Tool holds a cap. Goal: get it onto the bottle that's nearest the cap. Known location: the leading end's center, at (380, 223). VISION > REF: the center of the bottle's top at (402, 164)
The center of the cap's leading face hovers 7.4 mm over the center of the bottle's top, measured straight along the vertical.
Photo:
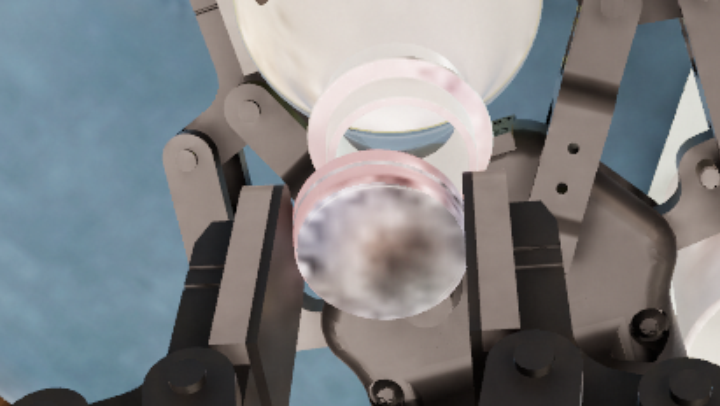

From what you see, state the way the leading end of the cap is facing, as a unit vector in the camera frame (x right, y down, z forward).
[0.06, -0.59, 0.80]
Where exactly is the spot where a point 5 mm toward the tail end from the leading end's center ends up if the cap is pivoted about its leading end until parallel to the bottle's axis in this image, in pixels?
(379, 241)
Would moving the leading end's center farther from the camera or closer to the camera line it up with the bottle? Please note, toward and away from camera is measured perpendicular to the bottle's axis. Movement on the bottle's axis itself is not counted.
closer
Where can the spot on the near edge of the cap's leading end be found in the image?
(382, 148)
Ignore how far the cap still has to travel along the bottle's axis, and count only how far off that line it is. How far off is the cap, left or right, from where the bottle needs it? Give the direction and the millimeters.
3.1 mm left
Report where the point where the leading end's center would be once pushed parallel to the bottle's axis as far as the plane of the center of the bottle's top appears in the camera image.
(381, 198)
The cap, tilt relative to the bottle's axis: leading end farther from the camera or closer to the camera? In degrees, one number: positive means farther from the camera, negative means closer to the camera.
0
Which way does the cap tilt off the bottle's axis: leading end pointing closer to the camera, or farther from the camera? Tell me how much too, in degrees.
0 degrees
